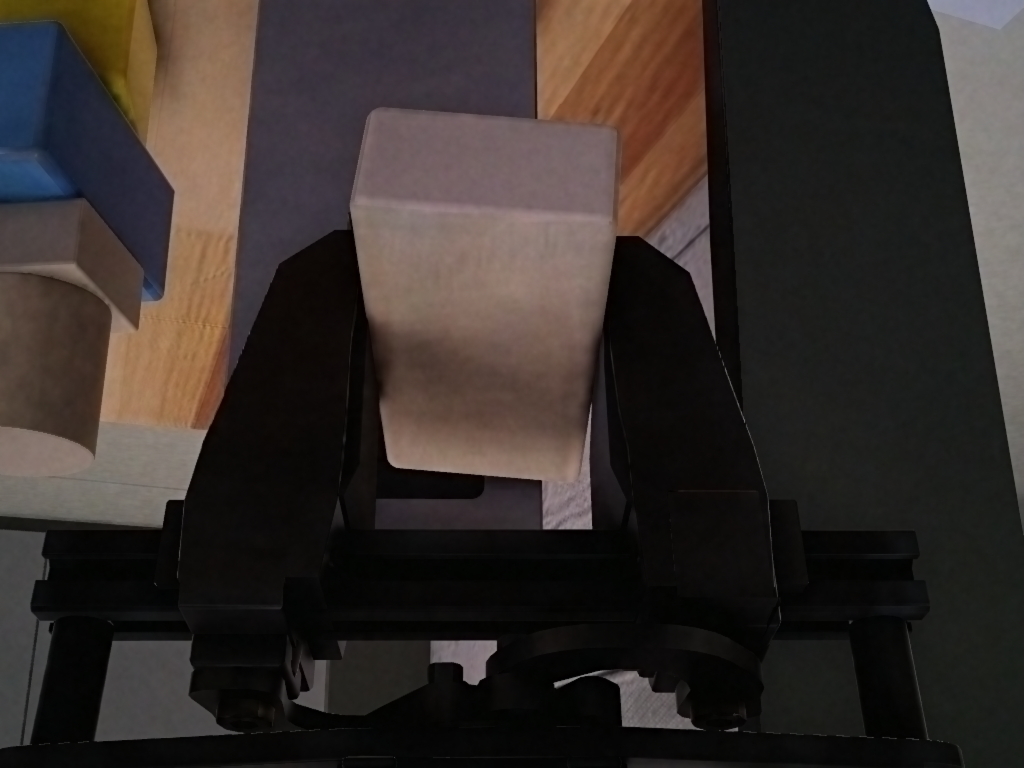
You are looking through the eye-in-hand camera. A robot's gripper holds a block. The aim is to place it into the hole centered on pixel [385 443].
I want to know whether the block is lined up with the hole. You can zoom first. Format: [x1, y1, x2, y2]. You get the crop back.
[180, 20, 780, 620]
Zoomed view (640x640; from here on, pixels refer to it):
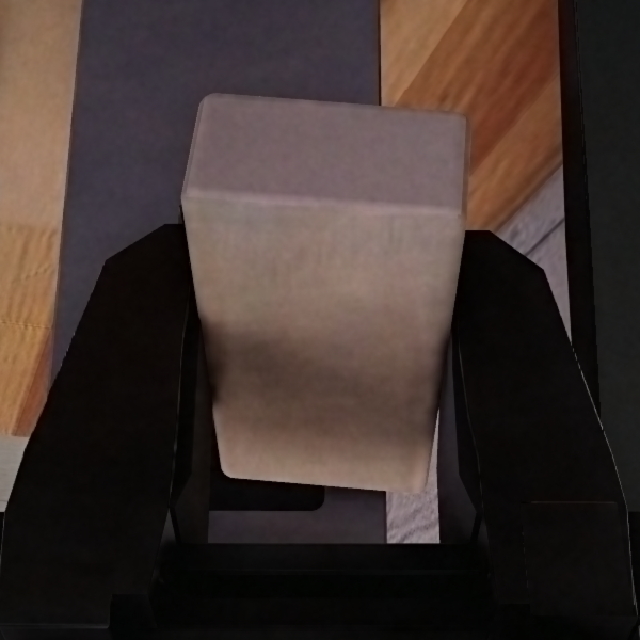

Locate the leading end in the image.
(328,441)

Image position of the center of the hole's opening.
(218,452)

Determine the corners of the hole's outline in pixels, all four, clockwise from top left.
(116,395), (325,396), (324,511), (108,510)

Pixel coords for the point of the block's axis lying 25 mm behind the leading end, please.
(328,345)

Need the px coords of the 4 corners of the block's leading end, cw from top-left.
(234,386), (431,403), (425,498), (220,481)

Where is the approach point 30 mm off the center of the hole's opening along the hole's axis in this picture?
(200,374)

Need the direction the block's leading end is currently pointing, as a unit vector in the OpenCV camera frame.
[-0.02, 0.52, 0.85]

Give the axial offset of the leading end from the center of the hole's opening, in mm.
2.2

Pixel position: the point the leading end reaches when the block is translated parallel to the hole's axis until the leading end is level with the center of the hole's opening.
(328,446)

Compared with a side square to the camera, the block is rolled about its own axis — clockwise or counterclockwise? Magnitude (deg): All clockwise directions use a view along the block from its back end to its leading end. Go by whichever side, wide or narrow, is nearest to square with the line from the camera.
5° clockwise

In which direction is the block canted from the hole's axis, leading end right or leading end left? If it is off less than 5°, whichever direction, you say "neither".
neither

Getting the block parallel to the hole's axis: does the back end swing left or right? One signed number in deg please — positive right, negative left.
-1

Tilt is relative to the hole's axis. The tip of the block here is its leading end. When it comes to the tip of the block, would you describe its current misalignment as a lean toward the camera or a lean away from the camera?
Toward

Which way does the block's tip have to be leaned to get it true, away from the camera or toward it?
Away

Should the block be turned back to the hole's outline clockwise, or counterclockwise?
counterclockwise

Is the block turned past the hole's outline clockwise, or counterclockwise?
clockwise

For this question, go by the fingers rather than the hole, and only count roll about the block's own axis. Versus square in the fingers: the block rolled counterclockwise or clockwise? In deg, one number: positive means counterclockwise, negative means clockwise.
-5

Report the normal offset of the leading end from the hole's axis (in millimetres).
15.8
